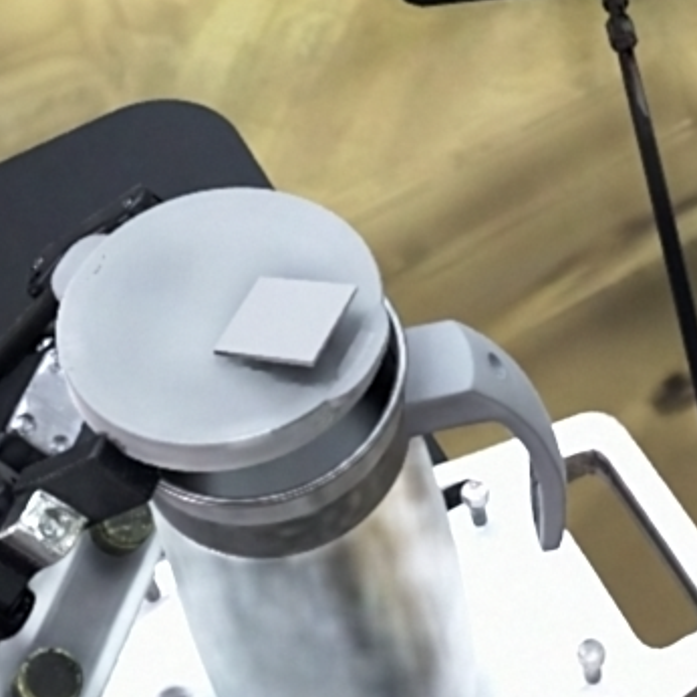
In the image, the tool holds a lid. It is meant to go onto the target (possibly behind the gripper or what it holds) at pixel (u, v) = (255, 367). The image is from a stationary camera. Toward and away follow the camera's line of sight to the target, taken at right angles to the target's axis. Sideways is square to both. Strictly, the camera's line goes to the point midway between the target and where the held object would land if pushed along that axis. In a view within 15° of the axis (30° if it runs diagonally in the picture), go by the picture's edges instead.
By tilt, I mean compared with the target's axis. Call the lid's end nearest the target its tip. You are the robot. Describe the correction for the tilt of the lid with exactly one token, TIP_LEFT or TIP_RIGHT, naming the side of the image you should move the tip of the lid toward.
TIP_RIGHT
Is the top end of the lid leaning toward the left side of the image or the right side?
Right side
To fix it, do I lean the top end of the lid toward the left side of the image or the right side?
Left side
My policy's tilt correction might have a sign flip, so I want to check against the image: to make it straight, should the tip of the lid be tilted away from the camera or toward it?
The tip should be tilted away from the camera.
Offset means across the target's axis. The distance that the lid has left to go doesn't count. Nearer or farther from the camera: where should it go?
nearer
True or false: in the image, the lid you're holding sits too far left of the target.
True
